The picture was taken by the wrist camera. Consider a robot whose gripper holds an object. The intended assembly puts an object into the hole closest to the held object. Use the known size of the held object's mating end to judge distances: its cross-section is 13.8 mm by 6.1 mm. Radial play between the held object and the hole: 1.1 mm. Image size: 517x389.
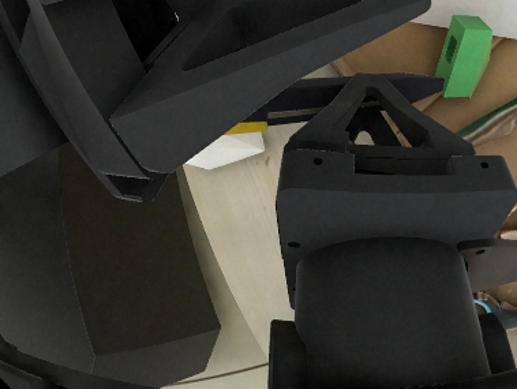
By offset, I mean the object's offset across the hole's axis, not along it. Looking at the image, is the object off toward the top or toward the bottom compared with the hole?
It's off toward the bottom of the image.
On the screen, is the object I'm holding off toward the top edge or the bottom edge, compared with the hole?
bottom
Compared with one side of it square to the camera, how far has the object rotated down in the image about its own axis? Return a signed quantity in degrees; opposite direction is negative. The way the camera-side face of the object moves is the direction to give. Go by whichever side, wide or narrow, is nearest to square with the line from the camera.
34
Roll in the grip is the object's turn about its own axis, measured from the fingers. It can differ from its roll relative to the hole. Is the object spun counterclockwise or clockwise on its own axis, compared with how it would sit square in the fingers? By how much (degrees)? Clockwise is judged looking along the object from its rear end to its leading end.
Counterclockwise, 8 degrees
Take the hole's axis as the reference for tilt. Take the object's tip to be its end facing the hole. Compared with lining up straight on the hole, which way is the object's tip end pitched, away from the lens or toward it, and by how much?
Away from the lens, 3°
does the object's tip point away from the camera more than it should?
yes
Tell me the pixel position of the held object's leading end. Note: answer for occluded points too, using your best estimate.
(443, 84)
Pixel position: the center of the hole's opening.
(450, 49)
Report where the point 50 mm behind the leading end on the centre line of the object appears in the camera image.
(360, 95)
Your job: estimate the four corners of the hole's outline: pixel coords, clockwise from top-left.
(451, 34), (457, 41), (449, 65), (444, 57)
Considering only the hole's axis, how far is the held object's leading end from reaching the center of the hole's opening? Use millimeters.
4.7 mm
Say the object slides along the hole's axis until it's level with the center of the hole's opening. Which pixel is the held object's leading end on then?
(450, 84)
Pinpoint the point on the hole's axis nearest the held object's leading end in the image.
(443, 49)
